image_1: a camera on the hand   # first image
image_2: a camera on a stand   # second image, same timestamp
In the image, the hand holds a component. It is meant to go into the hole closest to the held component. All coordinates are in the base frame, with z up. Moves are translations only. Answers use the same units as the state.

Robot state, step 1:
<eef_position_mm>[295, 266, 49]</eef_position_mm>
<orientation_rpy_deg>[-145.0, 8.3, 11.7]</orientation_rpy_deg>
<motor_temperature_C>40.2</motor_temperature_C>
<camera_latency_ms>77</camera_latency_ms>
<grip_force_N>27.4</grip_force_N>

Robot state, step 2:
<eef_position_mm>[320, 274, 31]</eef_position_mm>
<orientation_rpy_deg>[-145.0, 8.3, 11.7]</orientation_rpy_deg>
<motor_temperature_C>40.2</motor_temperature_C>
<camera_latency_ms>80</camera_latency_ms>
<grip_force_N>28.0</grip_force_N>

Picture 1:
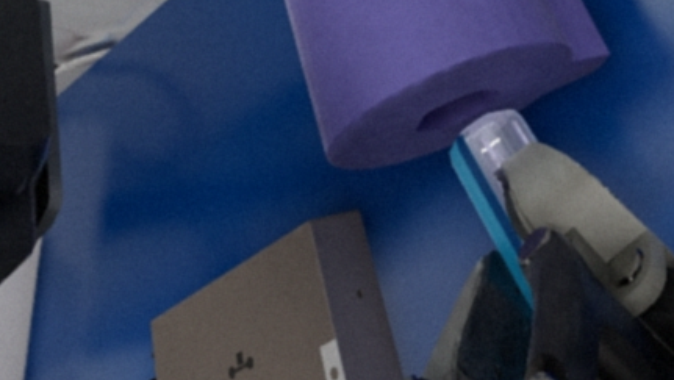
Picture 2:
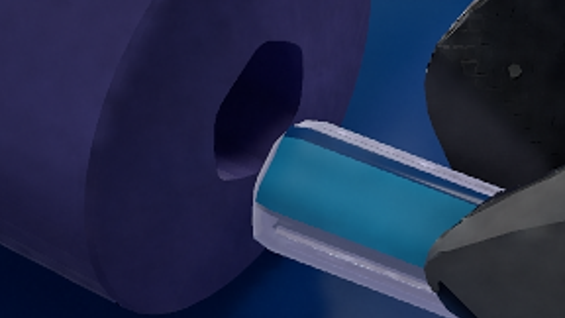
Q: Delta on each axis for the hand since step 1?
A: [25, 8, -18]

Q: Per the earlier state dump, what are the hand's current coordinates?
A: [320, 274, 31]
